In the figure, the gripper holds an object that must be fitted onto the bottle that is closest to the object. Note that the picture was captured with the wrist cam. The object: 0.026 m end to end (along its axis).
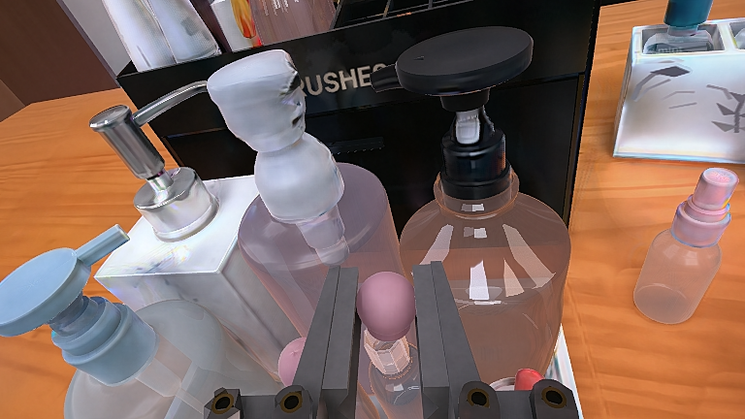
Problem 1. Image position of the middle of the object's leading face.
(388, 322)
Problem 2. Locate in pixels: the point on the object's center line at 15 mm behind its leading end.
(386, 299)
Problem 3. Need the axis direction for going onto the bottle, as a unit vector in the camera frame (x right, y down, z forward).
[0.24, 0.72, 0.65]
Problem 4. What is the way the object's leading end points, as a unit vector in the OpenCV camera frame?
[0.07, 0.81, 0.58]
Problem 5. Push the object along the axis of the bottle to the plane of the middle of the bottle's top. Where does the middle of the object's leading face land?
(392, 333)
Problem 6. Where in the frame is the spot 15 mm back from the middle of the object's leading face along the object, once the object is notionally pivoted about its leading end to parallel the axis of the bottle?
(380, 303)
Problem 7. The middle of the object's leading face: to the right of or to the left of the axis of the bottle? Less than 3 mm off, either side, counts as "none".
Right
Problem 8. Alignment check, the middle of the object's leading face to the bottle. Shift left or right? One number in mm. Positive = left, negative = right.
4
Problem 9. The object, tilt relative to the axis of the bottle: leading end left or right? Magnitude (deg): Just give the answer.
11.2° left
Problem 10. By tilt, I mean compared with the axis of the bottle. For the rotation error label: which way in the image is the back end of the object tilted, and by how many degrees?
Right, 11.2°
